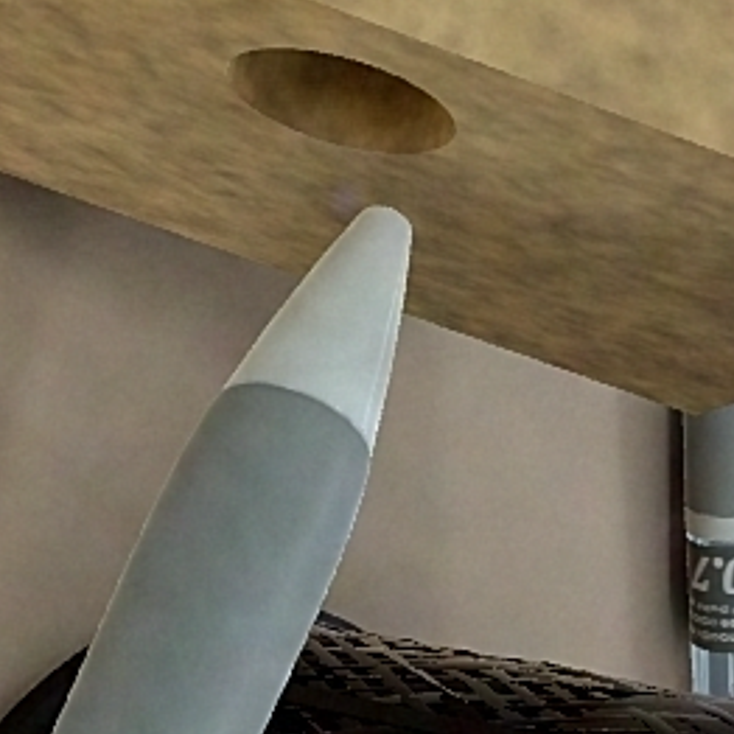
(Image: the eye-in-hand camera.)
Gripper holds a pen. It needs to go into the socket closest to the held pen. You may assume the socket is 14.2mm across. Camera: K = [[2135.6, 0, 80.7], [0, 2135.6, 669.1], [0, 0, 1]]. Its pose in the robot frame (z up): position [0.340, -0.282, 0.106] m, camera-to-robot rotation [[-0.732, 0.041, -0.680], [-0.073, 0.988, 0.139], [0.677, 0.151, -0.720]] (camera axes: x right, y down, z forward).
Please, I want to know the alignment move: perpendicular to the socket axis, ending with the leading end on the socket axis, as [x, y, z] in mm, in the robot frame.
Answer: [5.3, -1.7, -1.3]
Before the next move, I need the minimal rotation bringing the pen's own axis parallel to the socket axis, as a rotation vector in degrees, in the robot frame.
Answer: [-6, 2, 17]
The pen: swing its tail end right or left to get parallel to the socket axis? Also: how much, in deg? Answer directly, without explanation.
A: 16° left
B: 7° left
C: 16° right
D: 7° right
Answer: D
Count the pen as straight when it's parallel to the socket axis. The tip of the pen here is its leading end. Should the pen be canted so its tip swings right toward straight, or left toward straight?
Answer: Left
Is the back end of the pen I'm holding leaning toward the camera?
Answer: Yes.
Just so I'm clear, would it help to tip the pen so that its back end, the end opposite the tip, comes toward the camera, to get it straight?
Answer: No
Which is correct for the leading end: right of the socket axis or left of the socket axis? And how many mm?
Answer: right, 4.8 mm
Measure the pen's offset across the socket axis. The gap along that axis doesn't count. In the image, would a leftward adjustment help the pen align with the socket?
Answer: Yes
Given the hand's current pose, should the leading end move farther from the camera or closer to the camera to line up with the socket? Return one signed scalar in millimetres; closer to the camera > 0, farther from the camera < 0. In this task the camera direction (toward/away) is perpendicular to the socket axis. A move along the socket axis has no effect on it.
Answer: +3.2
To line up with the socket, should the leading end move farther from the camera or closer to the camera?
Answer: closer
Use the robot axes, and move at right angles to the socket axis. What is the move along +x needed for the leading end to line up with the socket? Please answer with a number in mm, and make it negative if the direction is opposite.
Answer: +5.3
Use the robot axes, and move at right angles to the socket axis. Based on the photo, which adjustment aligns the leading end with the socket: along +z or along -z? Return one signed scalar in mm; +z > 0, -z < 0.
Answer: -1.3
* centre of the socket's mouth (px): (339, 102)
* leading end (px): (387, 222)
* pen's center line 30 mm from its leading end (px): (197, 640)
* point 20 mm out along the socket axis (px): (243, 421)
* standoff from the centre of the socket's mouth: 5.2 mm
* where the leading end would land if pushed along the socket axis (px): (410, 142)
